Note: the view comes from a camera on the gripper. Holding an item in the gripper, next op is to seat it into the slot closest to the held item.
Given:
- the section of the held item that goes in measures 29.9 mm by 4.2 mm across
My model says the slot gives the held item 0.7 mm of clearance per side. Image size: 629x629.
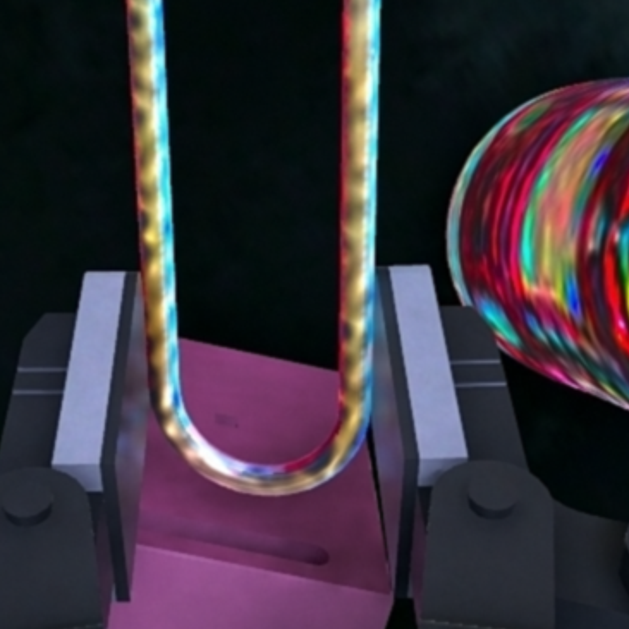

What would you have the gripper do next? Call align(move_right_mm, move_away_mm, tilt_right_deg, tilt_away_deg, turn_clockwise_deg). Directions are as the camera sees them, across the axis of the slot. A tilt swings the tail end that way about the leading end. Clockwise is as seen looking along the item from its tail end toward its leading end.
align(-4.0, 2.8, 16, 3, -13)
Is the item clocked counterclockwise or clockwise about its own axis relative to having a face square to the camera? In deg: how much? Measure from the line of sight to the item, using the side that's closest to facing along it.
clockwise, 15°
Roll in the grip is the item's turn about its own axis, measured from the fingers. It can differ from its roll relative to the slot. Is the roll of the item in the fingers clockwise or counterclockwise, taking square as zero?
clockwise
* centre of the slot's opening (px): (221, 535)
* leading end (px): (262, 493)
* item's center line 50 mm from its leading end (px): (244, 133)
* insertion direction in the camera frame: [-0.22, 0.89, 0.39]
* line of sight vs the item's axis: 60°
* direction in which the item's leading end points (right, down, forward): [0.05, 0.91, 0.41]
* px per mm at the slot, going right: 7.1
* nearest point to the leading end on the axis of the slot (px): (237, 476)
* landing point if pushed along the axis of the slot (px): (246, 553)
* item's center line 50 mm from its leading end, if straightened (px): (357, 141)
